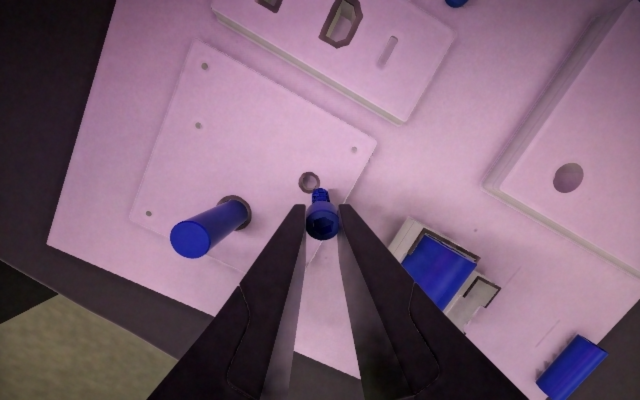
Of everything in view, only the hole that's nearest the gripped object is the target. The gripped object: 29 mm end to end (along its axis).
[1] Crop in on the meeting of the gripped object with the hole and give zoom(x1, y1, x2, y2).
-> zoom(270, 160, 370, 260)
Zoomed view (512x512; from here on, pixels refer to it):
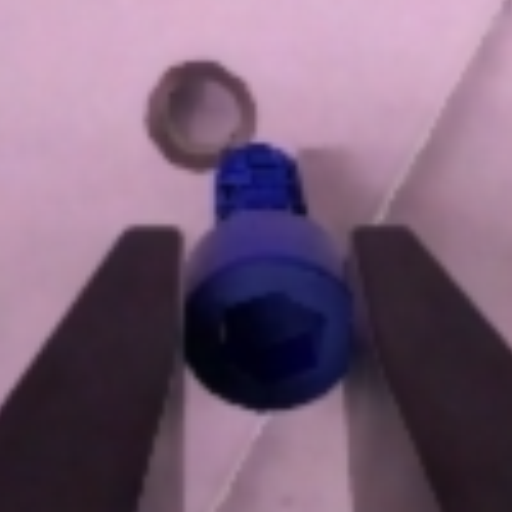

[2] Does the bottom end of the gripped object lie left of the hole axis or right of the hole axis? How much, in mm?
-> 6.2 mm right

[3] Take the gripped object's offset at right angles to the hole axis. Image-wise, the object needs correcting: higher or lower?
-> Higher

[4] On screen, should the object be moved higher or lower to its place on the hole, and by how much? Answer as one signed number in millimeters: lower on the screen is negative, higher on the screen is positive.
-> +3.9 mm

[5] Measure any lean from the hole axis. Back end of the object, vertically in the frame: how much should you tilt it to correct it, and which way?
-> 13°, up

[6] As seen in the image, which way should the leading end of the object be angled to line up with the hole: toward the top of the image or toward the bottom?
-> bottom
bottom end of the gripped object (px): (257, 181)
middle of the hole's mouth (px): (201, 117)
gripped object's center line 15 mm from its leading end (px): (260, 252)
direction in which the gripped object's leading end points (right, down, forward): [-0.02, -0.41, 0.91]

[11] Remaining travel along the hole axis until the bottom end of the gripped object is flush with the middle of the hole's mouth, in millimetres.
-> Hard to tell when looking along the axis: about 10 to 23 mm. A side view would settle it.
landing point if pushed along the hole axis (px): (255, 151)
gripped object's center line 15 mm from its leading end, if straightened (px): (258, 213)
